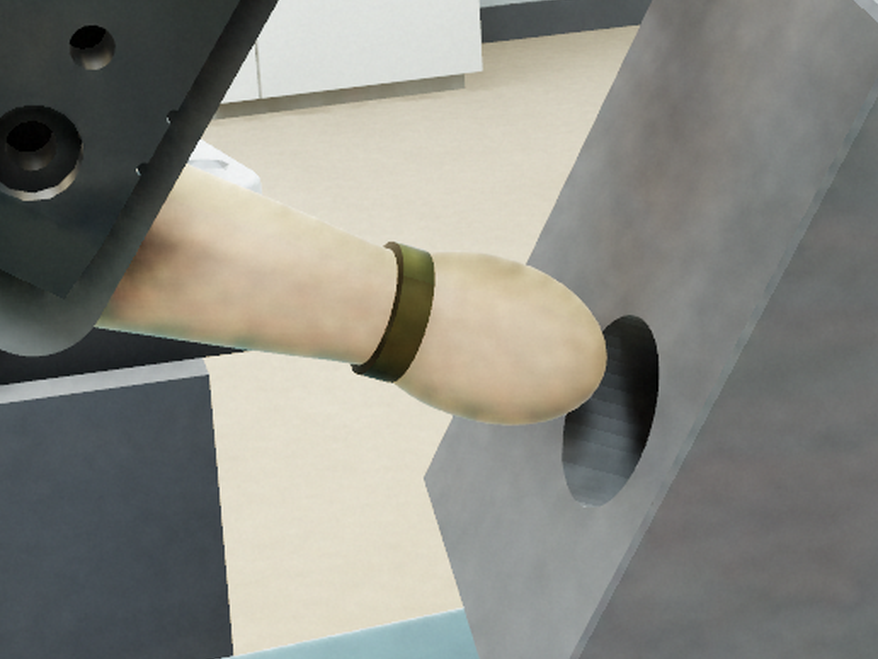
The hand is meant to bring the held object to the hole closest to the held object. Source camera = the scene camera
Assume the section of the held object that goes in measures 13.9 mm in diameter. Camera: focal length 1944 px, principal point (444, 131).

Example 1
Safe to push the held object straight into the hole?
No. Move the held object 3.1 mm toward the bottom of the picture and 1.0 mm to the near side. Then slide it straight in.
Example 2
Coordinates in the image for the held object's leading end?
(598, 369)
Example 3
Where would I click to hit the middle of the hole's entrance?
(608, 410)
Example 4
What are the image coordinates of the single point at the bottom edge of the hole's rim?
(583, 507)
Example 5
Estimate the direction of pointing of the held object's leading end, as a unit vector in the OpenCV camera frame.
[0.90, 0.28, 0.32]
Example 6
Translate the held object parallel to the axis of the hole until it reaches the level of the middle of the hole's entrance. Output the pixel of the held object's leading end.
(612, 373)
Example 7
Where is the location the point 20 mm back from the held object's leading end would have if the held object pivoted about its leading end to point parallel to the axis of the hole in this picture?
(384, 309)
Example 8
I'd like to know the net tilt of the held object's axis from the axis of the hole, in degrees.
1
